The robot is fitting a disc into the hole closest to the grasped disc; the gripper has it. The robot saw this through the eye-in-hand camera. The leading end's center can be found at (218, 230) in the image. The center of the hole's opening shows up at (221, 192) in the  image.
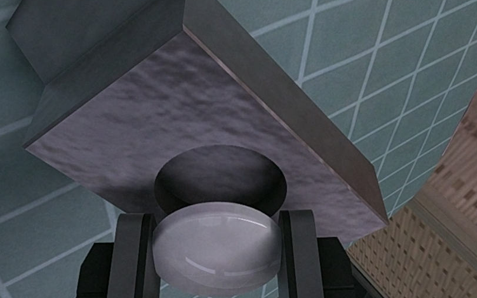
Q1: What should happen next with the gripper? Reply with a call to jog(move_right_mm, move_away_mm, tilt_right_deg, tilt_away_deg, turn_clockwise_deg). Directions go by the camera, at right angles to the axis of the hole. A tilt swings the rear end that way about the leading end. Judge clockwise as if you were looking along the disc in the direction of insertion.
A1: jog(0.5, -5.8, 0, 4, 0)
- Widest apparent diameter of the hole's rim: 133 px
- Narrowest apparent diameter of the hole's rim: 87 px
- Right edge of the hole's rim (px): (286, 192)
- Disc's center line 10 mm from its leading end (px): (217, 266)
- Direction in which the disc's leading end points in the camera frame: [-0.04, -0.64, 0.77]
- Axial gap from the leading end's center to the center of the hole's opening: 6.3 mm
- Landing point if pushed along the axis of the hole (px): (218, 208)
